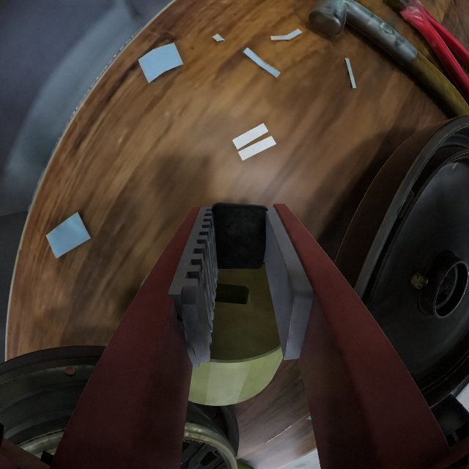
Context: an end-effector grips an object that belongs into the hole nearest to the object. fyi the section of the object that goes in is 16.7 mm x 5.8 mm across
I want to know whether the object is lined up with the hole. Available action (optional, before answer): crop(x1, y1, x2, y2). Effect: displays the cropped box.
crop(130, 180, 320, 370)
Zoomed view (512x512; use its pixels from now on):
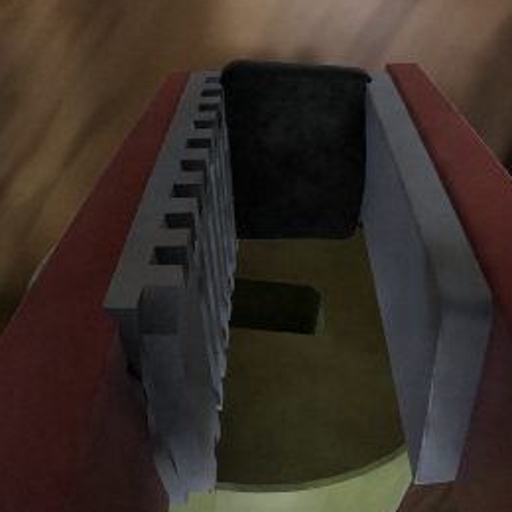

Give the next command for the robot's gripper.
Swing the object's rear end 6° right, pivoting on its leading end. Shift the object 4.4 mm left and 2.8 mm to the far side. Then push it straight in.

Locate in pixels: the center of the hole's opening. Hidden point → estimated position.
[246, 302]

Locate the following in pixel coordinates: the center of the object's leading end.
[291, 236]

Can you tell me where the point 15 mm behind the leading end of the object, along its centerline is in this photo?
[298, 121]

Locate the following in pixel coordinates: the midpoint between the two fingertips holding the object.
[296, 146]

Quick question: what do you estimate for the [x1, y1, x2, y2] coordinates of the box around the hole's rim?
[167, 272, 324, 334]

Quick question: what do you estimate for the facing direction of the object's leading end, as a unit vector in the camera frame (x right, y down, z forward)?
[-0.04, 0.90, 0.43]

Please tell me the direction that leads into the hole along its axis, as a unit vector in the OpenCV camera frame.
[-0.14, 0.90, 0.42]

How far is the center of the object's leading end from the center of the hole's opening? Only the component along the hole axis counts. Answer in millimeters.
13.8 mm

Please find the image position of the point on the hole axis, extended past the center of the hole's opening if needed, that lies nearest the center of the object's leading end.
[258, 218]

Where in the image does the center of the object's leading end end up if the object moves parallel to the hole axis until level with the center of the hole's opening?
[276, 321]

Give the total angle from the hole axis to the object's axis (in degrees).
6
